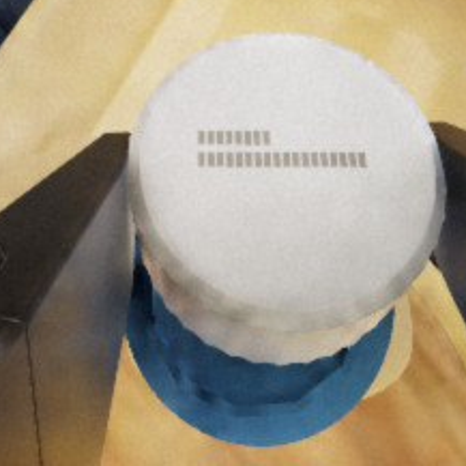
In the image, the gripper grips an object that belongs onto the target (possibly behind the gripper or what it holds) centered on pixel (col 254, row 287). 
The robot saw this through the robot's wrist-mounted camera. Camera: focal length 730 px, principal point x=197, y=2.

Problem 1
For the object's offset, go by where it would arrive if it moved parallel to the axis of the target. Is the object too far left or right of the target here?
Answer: right
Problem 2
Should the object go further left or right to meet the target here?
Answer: left
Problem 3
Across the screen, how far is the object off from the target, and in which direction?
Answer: 3.1 mm to the right
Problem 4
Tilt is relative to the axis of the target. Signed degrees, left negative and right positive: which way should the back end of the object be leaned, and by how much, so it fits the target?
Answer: -6°
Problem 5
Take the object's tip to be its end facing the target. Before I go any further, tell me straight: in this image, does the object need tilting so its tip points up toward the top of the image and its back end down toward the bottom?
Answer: Yes
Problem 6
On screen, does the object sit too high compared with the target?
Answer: Yes
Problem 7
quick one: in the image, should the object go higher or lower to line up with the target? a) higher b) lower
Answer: b
